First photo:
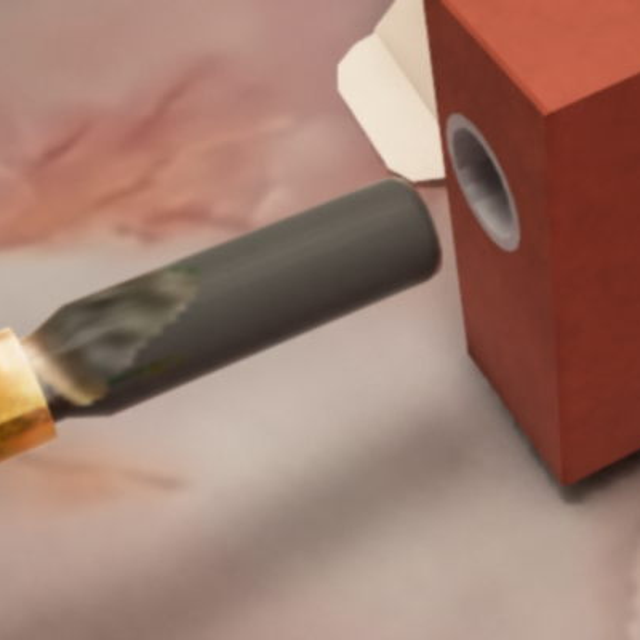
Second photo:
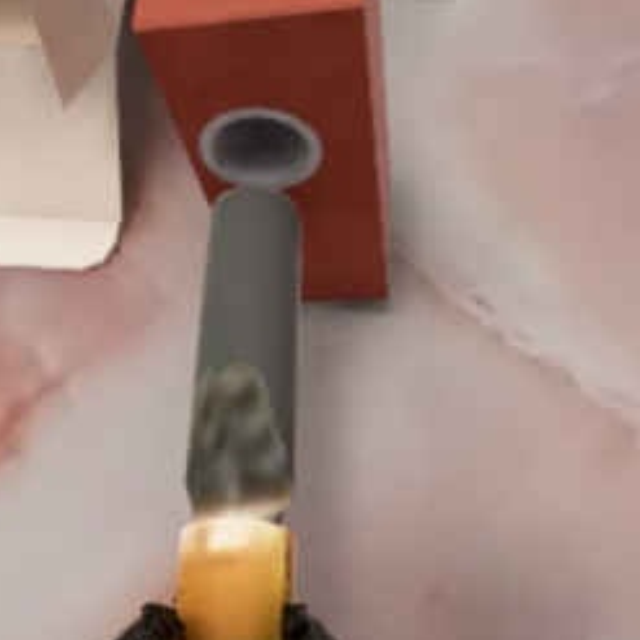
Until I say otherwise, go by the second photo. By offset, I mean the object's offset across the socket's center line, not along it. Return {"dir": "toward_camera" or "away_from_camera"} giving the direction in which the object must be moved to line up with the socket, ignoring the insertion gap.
{"dir": "toward_camera"}

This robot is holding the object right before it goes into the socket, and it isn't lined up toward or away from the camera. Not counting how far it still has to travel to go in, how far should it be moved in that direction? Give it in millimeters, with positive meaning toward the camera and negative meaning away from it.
+3.6 mm

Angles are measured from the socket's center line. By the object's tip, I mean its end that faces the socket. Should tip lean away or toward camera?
toward
